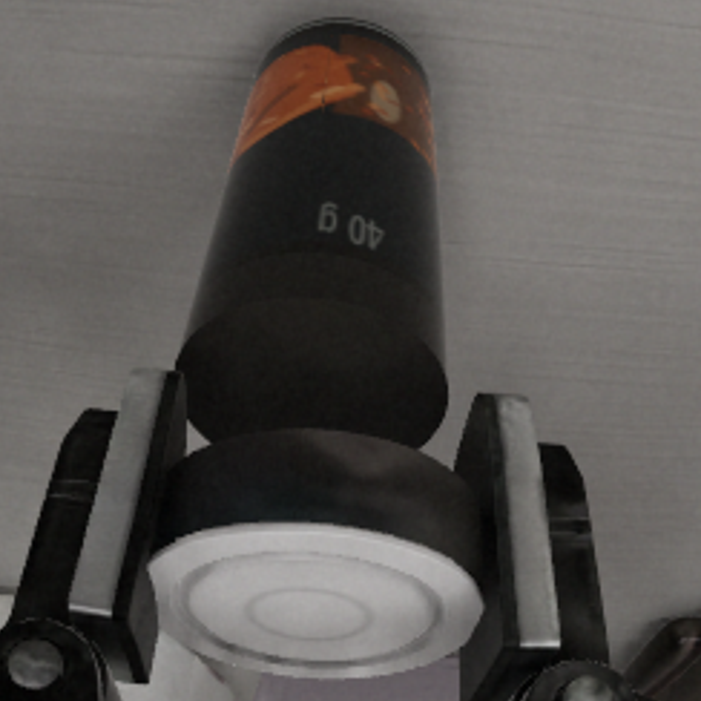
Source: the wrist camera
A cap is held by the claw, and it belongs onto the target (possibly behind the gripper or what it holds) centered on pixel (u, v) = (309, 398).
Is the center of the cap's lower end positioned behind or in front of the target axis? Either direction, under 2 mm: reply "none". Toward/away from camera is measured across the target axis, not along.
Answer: In front
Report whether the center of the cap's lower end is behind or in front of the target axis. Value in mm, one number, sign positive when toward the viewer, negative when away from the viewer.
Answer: 4
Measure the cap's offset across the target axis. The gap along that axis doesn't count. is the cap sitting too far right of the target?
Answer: yes
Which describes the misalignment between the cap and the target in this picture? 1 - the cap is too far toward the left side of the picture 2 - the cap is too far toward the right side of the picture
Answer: 2
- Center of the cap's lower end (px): (317, 525)
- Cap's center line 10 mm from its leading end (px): (310, 596)
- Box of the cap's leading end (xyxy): [155, 429, 481, 597]
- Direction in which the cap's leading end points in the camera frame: [0.12, -0.60, 0.79]
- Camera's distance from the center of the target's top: 12.9 cm
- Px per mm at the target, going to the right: 6.9
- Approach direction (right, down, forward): [0.14, -0.59, 0.80]
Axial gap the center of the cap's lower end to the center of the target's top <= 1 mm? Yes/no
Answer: No
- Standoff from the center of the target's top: 24 mm
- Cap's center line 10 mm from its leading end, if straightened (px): (309, 595)
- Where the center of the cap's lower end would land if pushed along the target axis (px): (331, 383)
